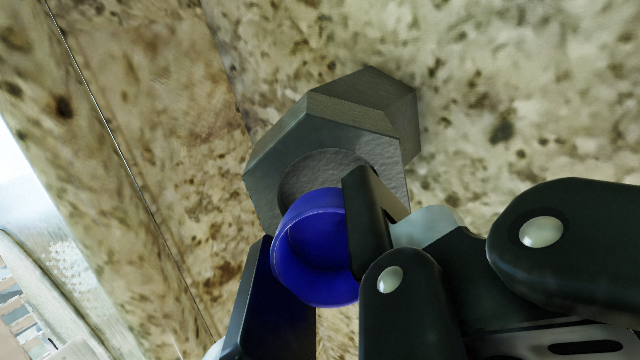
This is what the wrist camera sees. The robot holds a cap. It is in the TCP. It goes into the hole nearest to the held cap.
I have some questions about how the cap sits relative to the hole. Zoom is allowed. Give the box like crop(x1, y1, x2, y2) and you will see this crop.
crop(240, 70, 470, 300)
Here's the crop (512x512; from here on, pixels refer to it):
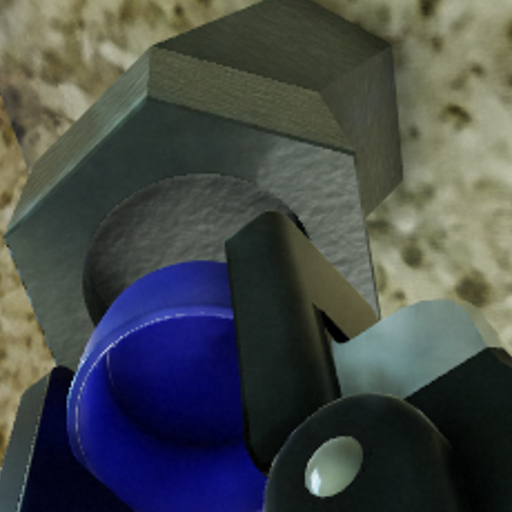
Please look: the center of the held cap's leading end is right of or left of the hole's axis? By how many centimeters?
0.0 cm
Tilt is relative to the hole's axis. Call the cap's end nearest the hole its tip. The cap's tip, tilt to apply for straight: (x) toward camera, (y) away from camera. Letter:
x
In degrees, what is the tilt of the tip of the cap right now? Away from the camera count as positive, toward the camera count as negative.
+4°
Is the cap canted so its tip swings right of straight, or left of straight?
Right
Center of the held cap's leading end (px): (203, 355)
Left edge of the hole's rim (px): (80, 293)
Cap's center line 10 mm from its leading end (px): (201, 401)
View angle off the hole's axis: 31°
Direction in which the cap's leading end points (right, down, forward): [0.05, -0.40, 0.92]
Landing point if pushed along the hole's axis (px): (198, 285)
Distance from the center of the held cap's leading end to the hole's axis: 0.0 cm
